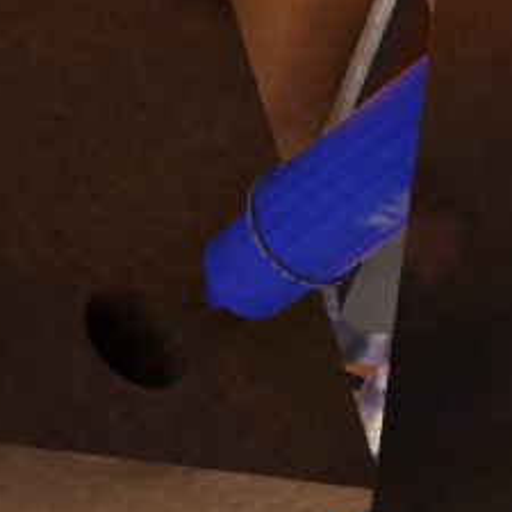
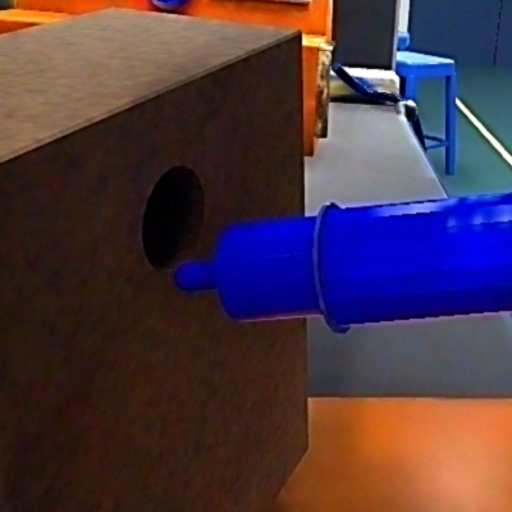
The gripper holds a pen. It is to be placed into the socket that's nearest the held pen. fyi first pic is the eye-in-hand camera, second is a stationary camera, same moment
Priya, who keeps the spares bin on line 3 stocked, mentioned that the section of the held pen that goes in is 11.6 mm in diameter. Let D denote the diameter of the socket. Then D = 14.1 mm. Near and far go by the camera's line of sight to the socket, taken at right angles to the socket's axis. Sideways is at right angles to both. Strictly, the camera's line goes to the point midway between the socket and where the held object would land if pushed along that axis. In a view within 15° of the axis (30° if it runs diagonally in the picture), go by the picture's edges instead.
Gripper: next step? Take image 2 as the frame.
Tilt the pen's back end 16 deg down in the image, pivoting on its leading end. Shift the pen 0.73 cm up in the image and 0.49 cm away from the camera. Then guide it straight in.
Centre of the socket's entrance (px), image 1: (137, 336)
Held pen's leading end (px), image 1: (211, 299)
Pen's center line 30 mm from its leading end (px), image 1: (357, 191)
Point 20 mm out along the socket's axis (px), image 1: (248, 236)
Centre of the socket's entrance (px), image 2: (175, 219)
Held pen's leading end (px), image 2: (175, 278)
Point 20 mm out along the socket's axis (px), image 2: (317, 246)
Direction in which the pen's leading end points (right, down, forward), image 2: [-0.98, 0.10, 0.19]
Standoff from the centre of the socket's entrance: 0.48 cm
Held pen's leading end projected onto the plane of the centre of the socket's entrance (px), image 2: (141, 271)
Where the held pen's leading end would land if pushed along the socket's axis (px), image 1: (186, 322)

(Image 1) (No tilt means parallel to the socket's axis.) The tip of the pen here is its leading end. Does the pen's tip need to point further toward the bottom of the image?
Yes

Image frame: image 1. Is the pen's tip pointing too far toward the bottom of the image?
No
